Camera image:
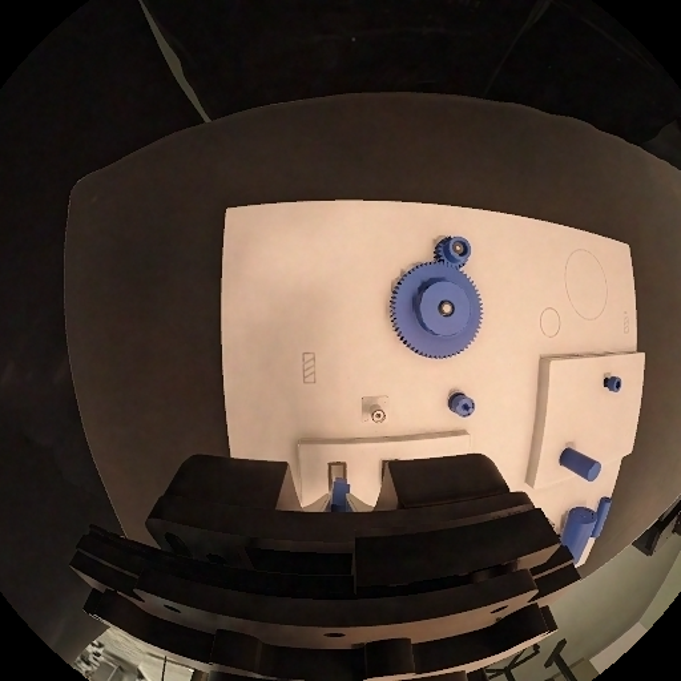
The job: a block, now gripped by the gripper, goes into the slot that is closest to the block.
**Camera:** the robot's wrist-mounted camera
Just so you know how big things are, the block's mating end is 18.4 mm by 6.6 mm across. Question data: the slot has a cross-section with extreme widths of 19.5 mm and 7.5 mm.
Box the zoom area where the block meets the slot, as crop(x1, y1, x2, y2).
crop(270, 430, 410, 570)
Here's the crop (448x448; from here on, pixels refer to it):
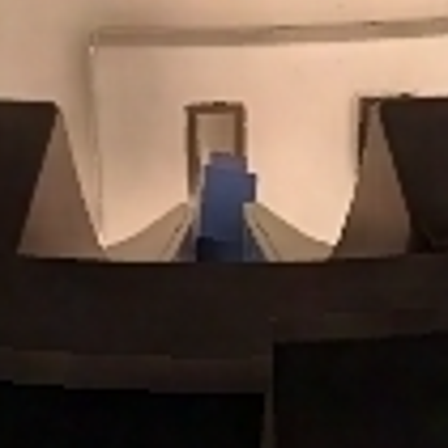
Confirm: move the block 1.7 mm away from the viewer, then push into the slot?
No. Tilt the block's tail end 4° away from the viewer, pivoting on its leading end. Turn it 14° anticlockwise, as seen from its tail end. Then make that move, and push it straight in.
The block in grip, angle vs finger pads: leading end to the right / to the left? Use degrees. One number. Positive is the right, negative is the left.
-1
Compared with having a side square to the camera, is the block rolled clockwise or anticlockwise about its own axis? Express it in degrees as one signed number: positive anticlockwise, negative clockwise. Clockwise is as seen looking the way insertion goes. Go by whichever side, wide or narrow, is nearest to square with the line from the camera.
-14
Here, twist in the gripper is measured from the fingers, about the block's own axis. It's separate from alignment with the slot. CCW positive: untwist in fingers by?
+13°
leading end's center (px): (216, 195)
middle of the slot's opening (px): (216, 153)
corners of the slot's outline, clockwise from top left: (196, 113), (234, 112), (235, 192), (199, 192)
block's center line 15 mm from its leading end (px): (217, 233)
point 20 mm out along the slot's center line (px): (217, 202)
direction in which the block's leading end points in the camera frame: [-0.02, 0.04, 1.00]
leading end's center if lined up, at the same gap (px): (217, 202)
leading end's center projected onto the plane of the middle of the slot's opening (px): (216, 147)
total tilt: 4°
